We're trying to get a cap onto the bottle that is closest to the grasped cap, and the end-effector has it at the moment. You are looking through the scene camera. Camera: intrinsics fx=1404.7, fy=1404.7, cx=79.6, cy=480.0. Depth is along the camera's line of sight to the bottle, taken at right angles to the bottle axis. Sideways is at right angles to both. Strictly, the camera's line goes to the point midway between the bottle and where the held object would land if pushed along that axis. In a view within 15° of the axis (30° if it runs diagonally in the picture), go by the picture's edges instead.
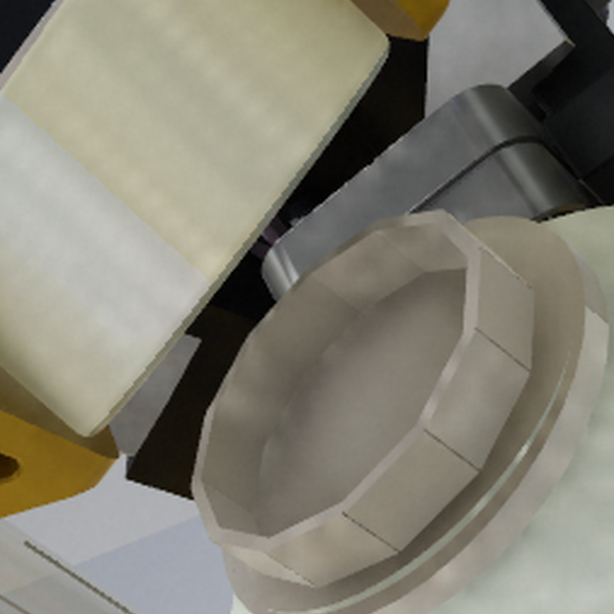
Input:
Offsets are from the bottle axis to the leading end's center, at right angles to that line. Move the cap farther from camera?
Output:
No
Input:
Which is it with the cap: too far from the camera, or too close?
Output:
Too far from the camera, 5 mm.
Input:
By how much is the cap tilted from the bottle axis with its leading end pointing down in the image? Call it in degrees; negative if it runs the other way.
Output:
1.9
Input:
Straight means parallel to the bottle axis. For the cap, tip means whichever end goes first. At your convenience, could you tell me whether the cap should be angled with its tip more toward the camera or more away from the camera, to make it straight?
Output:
Away
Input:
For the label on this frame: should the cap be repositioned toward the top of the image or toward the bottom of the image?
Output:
Bottom
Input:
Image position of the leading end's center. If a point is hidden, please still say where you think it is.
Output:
(239, 252)
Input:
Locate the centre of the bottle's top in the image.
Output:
(322, 379)
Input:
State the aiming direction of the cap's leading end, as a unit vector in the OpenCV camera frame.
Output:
[0.79, 0.61, 0.05]
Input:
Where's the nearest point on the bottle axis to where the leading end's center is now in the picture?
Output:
(225, 308)
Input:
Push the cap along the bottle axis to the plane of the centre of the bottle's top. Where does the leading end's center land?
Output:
(332, 322)
